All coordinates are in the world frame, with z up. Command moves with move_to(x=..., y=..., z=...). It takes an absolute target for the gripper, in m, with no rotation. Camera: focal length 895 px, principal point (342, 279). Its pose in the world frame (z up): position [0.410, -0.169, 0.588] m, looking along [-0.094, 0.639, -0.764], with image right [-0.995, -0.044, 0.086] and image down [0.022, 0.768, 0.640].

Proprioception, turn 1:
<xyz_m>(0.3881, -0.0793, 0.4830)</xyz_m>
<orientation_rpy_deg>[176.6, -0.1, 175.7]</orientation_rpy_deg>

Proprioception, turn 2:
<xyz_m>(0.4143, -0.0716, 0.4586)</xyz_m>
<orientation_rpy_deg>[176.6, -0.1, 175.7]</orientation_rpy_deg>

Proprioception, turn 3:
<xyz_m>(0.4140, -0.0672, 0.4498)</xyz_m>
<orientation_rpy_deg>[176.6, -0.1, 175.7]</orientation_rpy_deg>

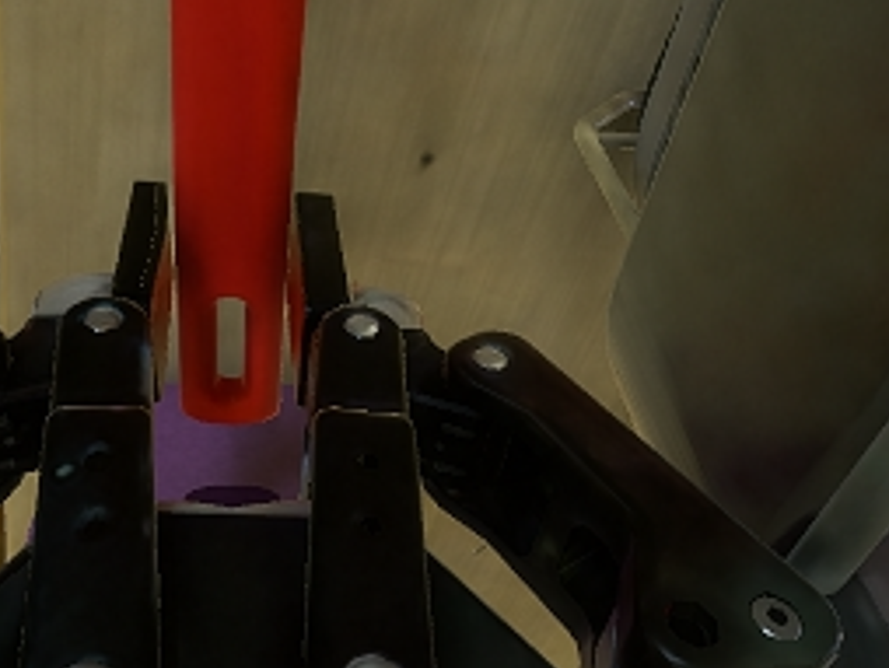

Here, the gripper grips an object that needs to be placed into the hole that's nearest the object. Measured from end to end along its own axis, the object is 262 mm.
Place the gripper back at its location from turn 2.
move_to(x=0.4143, y=-0.0716, z=0.4586)
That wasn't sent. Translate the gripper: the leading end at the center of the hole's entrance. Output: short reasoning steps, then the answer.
Now at (0.4140, -0.0672, 0.4498)
Move by (0.0008, 0.0323, -0.0005)
x: 0.4140 + 0.0008 = 0.4148
y: -0.0672 + 0.0323 = -0.0349
z: 0.4498 - 0.0005 = 0.4493
Answer: move_to(x=0.4148, y=-0.0349, z=0.4493)
